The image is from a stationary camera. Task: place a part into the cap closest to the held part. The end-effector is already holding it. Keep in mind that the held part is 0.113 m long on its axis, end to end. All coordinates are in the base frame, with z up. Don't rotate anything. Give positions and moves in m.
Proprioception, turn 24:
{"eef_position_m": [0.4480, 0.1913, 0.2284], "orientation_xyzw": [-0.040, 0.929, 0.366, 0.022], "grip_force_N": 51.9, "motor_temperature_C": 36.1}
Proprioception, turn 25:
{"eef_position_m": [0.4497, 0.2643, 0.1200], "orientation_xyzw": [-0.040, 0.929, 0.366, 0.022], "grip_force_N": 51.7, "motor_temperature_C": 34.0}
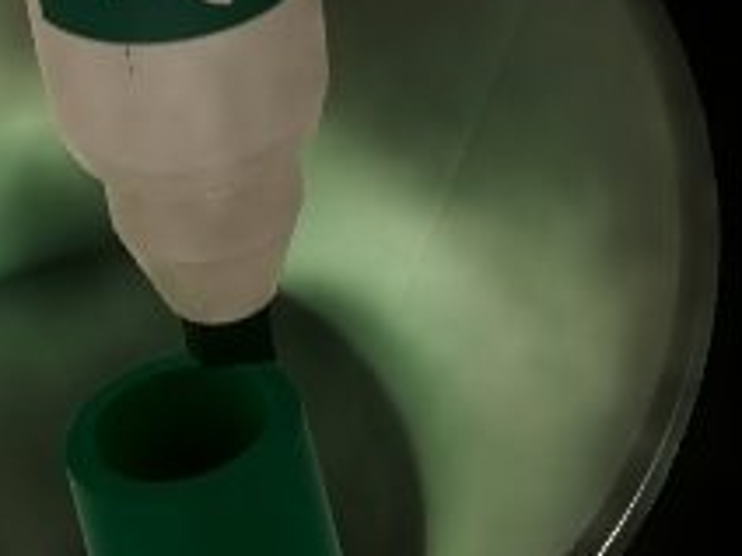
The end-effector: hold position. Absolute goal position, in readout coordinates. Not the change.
[0.4497, 0.2643, 0.1200]
